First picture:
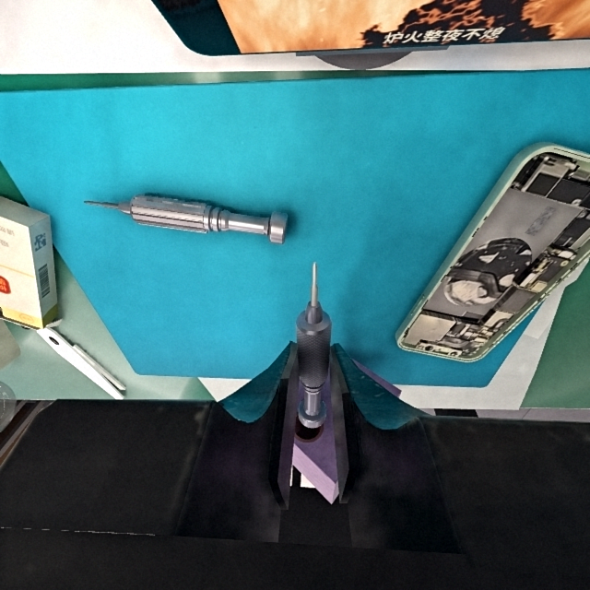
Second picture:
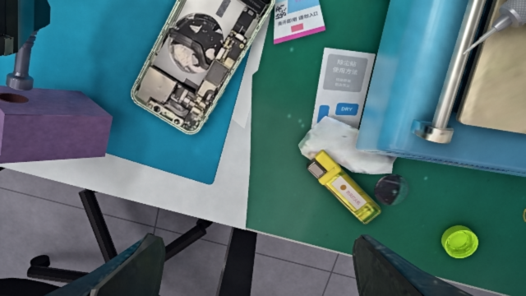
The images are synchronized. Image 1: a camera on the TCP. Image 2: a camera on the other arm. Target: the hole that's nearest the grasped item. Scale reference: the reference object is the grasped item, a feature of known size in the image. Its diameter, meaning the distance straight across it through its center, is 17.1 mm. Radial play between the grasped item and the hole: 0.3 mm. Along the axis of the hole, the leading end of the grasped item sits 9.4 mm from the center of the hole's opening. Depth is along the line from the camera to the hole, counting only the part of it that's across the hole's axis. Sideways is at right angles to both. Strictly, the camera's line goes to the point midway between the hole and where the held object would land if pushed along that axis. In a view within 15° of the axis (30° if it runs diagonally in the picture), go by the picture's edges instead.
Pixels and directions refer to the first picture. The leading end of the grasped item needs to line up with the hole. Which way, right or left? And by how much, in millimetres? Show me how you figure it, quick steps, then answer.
Leading end at [312, 415], hole at [306, 425]
Gap along the axis ≈ 9.4 mm
Pushed straight in, it lands at [312, 422]
Its miss has a component of 5.1 px right
Scale that way ≈ 1.55 px/mm
Offset = 5.1 / 1.55 = 3.3 mm
So: left, 3.3 mm
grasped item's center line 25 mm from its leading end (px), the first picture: [312, 393]
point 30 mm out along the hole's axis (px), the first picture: [306, 400]
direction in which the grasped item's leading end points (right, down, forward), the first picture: [0.03, 0.77, 0.63]
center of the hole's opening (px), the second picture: [12, 97]
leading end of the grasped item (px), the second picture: [19, 87]
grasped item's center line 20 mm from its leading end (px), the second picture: [22, 61]
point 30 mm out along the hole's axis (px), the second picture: [16, 59]
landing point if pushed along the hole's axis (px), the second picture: [18, 98]
